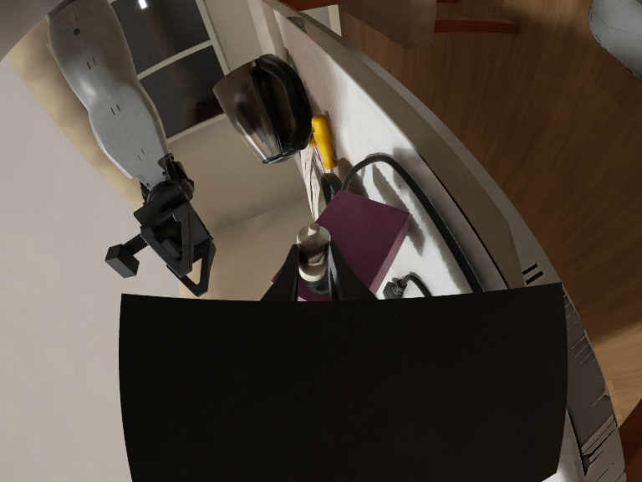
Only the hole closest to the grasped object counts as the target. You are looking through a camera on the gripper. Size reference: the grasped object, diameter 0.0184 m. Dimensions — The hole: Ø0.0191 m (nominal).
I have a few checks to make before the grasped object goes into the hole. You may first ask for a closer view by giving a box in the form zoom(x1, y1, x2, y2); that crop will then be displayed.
zoom(260, 200, 370, 310)
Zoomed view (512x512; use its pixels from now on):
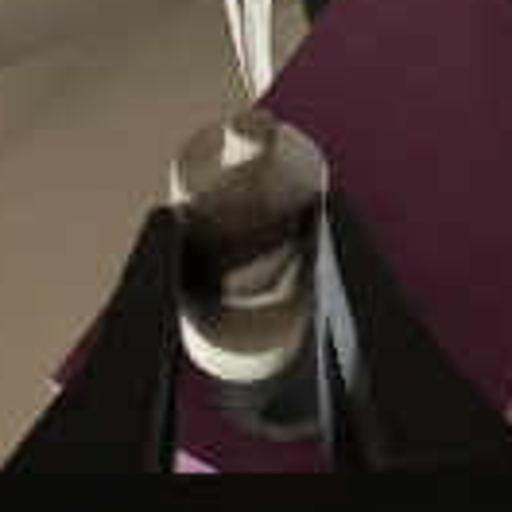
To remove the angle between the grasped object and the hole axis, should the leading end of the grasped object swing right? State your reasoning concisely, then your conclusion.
Leading end at [241, 337]
30 mm back along its center line: [249, 179]
If it were straight, that would be at [190, 211]
The difference has a component of 66.7 px right
At about 8.5 px/mm, that's 66.7 / 8.5 = 7.8 mm
Its back end leans asin(7.8 / 30) = 15° that way, so its leading end points left
Answer: yes
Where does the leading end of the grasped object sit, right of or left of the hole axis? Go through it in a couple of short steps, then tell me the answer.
Leading end at [241, 337], hole at [290, 363]
Gap along the axis ≈ 8.9 mm
Pushed straight in, it lands at [253, 368]
Its miss has a component of 36.1 px left
Scale that way ≈ 7.08 px/mm
Offset = 36.1 / 7.08 = 5.1 mm
Answer: left
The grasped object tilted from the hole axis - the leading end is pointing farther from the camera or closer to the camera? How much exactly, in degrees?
4° closer
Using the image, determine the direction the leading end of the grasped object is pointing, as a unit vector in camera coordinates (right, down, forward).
[-0.06, 0.70, 0.71]
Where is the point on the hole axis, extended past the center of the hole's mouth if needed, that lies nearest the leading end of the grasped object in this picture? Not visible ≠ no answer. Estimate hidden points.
[279, 332]
